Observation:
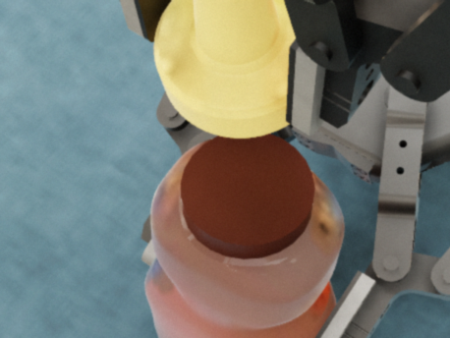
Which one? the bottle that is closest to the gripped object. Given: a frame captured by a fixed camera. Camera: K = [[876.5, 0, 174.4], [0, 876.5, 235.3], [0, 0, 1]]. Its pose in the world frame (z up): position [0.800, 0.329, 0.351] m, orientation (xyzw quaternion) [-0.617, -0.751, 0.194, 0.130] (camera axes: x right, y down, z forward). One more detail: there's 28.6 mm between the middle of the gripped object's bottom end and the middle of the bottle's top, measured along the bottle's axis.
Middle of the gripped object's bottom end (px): [243, 64]
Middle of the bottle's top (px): [247, 185]
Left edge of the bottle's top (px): [180, 182]
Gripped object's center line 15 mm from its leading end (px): [239, 32]
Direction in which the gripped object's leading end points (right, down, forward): [0.13, 0.31, 0.94]
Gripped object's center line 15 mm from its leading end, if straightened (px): [245, 24]
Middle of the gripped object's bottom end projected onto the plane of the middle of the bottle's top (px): [240, 127]
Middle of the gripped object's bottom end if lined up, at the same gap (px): [251, 126]
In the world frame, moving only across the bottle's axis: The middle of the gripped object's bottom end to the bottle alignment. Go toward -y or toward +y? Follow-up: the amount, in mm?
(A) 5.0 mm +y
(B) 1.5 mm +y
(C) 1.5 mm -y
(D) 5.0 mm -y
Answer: A
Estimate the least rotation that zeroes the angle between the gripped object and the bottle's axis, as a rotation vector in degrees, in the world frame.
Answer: [-3, -10, 0]
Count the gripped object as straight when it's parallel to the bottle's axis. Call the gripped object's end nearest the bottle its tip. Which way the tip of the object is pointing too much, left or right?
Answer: It points too much to the right.
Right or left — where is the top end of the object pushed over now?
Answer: It is pushed over to the left.
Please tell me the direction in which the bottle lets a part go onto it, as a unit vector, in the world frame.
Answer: [0.00, 0.00, -1.00]
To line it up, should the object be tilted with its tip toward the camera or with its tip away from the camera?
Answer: Tilt it 9° with its tip toward the camera.
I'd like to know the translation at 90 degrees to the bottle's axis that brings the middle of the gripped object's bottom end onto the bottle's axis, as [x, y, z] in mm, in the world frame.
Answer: [18.4, 5.0, 0.0]
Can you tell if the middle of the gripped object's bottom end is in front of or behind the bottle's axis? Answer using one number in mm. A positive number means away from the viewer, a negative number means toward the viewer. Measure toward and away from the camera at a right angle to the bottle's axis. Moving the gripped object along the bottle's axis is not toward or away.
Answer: 18.9
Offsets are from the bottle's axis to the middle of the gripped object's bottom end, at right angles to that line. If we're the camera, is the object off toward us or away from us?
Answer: away from us
